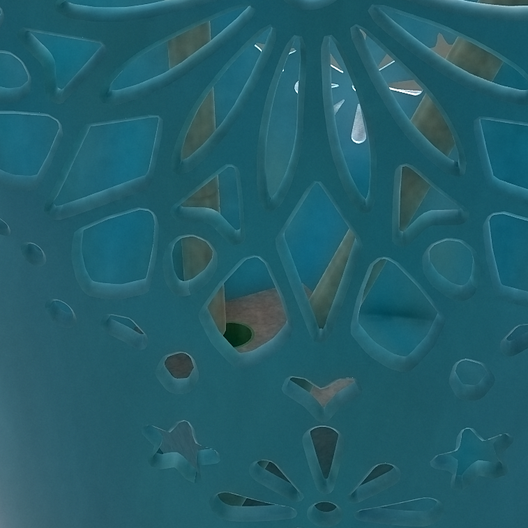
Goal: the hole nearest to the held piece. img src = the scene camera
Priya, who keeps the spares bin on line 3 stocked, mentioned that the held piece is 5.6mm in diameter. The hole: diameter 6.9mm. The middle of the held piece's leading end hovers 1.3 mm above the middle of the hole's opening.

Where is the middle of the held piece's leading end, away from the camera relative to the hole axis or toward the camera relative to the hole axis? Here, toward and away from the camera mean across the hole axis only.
toward
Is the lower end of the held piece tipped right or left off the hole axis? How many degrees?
left, 0.4°
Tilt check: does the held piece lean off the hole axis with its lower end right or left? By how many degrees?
left, 0.4°
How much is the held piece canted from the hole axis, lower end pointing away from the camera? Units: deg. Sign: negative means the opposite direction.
0.8
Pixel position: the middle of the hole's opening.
(228, 335)
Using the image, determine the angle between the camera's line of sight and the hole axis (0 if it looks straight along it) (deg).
58.2°
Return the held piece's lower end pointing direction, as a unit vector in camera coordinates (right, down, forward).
[0.02, 0.87, 0.48]
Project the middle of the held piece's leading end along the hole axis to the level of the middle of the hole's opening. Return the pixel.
(207, 342)
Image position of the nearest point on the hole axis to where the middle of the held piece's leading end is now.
(227, 327)
